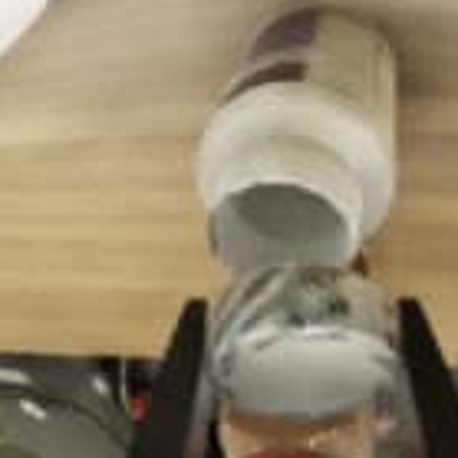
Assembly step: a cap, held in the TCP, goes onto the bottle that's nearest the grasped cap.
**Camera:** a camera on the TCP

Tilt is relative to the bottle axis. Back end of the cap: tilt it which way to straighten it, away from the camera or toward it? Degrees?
Toward the camera, 10°

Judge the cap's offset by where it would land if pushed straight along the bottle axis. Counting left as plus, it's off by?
-6.6 mm

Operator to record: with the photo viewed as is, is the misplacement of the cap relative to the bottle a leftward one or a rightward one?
Rightward

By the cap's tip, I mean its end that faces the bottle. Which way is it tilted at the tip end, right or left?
left

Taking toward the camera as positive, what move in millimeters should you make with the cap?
12.8 mm
